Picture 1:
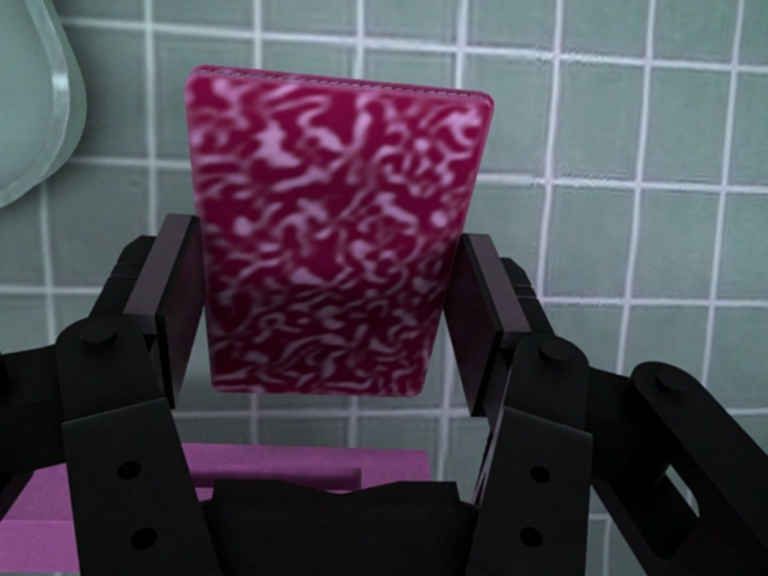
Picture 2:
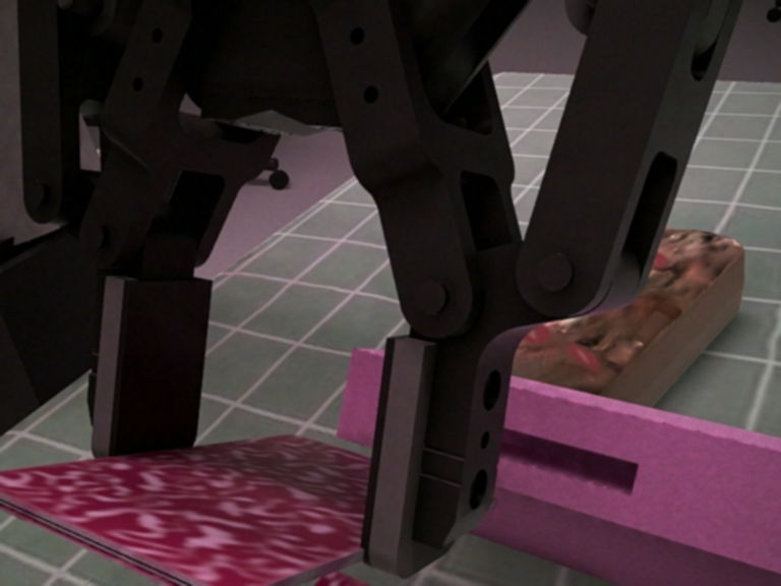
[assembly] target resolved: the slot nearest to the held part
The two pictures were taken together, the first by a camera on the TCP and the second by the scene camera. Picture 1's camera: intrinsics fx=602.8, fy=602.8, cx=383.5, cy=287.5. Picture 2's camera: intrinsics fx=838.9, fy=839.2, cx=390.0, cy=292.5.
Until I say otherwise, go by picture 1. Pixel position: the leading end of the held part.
(318, 392)

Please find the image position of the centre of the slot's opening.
(257, 477)

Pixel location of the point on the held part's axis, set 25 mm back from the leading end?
(324, 328)

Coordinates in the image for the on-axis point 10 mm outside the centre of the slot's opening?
(257, 458)

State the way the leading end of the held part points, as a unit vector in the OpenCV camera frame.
[-0.13, 0.75, 0.64]

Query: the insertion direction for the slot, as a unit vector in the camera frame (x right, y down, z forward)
[-0.14, 0.74, 0.66]

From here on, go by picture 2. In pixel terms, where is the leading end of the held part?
(390, 467)

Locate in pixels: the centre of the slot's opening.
(512, 445)

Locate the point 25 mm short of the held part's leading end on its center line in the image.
(329, 481)

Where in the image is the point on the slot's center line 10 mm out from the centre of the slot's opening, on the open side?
(497, 448)

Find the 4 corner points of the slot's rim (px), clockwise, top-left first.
(410, 402), (638, 463), (632, 496), (404, 430)

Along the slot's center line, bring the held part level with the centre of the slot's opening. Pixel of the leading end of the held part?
(452, 456)

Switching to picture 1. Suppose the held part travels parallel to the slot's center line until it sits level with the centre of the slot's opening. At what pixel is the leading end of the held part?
(311, 458)

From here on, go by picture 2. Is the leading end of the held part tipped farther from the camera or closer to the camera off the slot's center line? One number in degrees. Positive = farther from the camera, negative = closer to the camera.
0

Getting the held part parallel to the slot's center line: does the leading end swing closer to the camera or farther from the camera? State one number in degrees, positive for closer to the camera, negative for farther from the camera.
0

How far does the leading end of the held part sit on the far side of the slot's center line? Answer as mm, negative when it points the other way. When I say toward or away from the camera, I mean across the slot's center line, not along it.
17.4

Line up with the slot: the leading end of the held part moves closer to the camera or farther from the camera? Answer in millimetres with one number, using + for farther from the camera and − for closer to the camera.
-17.4

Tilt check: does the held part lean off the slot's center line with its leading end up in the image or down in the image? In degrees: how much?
1° up

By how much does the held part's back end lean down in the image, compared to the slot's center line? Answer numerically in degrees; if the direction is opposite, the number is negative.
1
